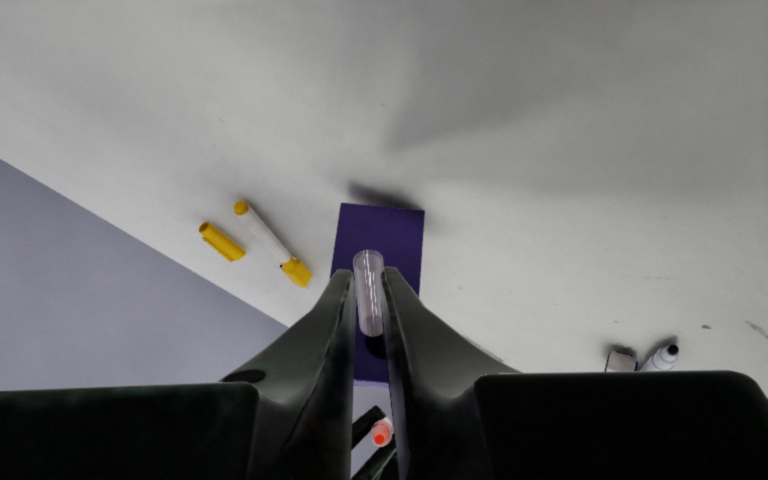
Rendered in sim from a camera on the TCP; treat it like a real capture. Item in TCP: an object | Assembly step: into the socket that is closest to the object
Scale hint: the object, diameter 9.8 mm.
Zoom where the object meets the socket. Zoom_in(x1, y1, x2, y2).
zoom_in(310, 230, 470, 390)
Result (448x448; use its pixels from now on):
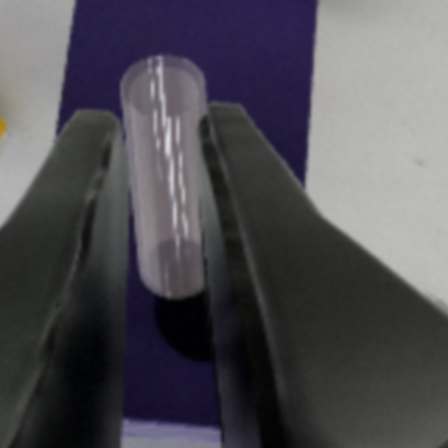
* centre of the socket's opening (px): (208, 306)
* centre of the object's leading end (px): (177, 265)
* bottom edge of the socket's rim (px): (208, 362)
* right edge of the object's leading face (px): (215, 264)
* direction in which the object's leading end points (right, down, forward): [0.03, 0.70, 0.71]
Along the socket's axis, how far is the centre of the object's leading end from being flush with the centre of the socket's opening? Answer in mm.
Can't tell exactly from nearly end-on: roughly 0 to 10 mm. A look from the side would settle it.
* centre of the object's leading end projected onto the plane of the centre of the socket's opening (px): (177, 274)
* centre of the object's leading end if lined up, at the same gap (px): (209, 297)
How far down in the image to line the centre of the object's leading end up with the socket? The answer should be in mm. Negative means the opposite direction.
4
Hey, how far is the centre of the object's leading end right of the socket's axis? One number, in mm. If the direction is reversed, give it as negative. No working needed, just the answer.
-4
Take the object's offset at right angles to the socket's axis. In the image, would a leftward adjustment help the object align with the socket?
No
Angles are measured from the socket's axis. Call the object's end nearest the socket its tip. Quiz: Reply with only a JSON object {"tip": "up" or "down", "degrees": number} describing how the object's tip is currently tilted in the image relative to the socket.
{"tip": "down", "degrees": 21}
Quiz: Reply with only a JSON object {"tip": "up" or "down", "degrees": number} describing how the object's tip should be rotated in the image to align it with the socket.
{"tip": "up", "degrees": 21}
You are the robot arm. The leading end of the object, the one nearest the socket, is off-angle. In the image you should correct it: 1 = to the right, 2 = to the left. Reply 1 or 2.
2
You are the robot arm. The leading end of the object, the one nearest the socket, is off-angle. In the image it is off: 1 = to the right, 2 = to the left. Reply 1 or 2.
1
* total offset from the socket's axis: 6 mm
